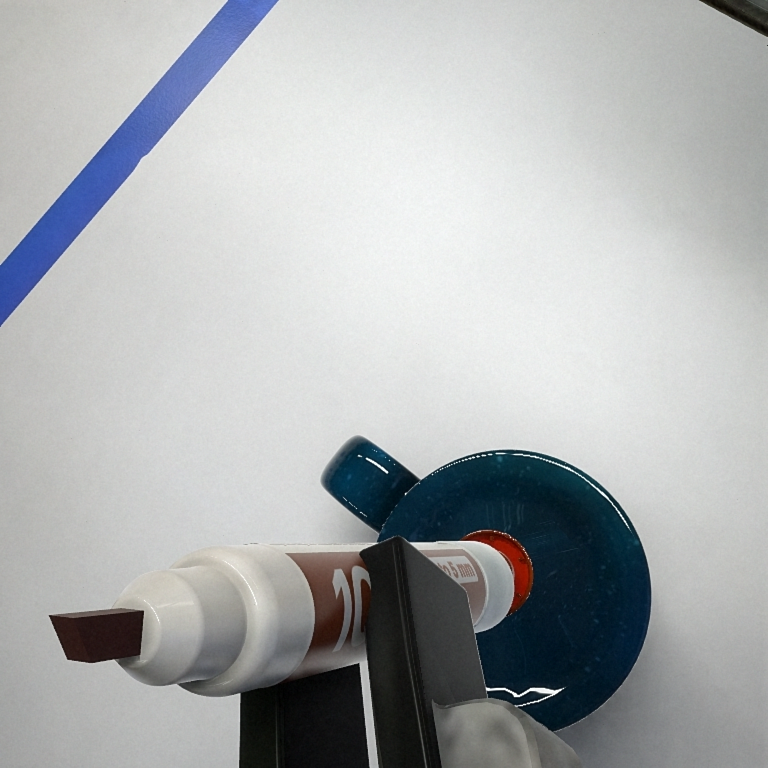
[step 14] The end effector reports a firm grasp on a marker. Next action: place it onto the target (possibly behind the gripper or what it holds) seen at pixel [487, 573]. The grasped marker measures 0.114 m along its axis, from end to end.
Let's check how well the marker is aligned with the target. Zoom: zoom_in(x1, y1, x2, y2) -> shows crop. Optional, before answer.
zoom_in(420, 530, 550, 660)
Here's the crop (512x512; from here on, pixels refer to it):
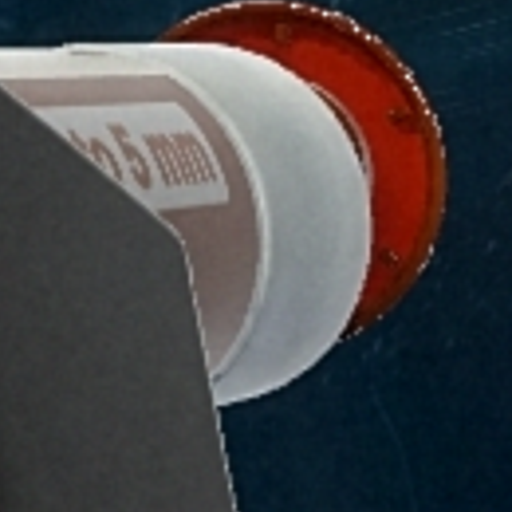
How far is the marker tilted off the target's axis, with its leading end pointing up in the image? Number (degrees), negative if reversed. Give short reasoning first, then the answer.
Leading end at (205, 220)
10 mm back along its center line: (137, 230)
If it were straight, that would be at (192, 218)
The difference has a component of 11.3 px down in the image
At about 20.8 px/mm, that's 11.3 / 20.8 = 0.5 mm
Its back end leans asin(0.5 / 10) = 3° that way, so its leading end points up in the image
Final answer: 3
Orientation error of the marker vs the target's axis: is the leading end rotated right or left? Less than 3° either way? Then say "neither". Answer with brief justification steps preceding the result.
Leading end at (205, 220)
10 mm back along its center line: (137, 230)
If it were straight, that would be at (192, 218)
The difference has a component of 55.5 px left
At about 20.31 px/mm, that's 55.5 / 20.31 = 2.7 mm
Its back end leans asin(2.7 / 10) = 16° that way, so its leading end points right
Final answer: right
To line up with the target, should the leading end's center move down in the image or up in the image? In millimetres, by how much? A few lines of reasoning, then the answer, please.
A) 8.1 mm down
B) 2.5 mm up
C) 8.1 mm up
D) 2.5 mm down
Leading end at (205, 220), target at (264, 172)
Gap along the axis ≈ 4.0 mm
Pushed straight on, it lands at (210, 221)
Its miss has a component of 49.2 px down in the image
Scale that way ≈ 19.33 px/mm
Offset = 49.2 / 19.33 = 2.5 mm
Final answer: B
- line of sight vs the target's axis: 3°
